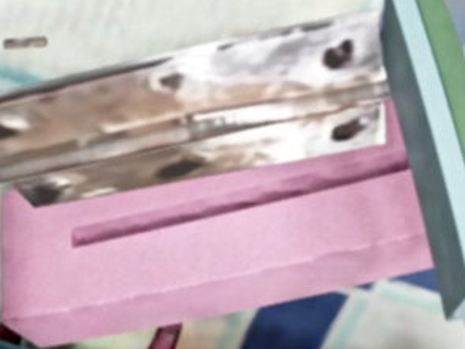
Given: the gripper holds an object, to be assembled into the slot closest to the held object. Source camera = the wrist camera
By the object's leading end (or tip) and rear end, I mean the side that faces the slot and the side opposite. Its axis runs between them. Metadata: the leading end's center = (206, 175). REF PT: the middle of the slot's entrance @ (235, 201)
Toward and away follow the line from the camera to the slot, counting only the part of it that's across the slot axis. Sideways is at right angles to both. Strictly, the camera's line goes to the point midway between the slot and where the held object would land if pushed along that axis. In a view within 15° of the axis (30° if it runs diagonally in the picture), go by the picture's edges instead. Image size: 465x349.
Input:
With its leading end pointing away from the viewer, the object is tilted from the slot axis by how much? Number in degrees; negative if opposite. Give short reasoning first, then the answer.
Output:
If it were straight, the object would be seen about 31° from end-on
It's seen about 29° from end-on
Its rear end leans 31 - 29 = 2° toward the viewer, so its leading end points away from the viewer
Final answer: 2
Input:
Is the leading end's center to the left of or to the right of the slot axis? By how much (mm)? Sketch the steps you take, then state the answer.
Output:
Leading end at (206, 175), slot at (235, 201)
Gap along the axis ≈ 14.8 mm
Pushed straight in, it lands at (224, 206)
Its miss has a component of 12.8 px to the left
Scale that way ≈ 4.77 px/mm
Offset = 12.8 / 4.77 = 2.7 mm
Final answer: Left, 2.7 mm
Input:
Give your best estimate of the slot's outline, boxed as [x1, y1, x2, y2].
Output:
[70, 153, 410, 245]
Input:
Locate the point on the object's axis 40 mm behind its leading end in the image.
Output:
(165, 54)
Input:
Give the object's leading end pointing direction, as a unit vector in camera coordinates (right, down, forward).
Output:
[0.21, 0.49, 0.85]
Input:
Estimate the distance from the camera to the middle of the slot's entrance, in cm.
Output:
16.7 cm
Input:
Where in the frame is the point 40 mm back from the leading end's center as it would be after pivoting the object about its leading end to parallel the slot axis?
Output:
(138, 56)
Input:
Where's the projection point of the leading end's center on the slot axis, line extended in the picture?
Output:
(218, 168)
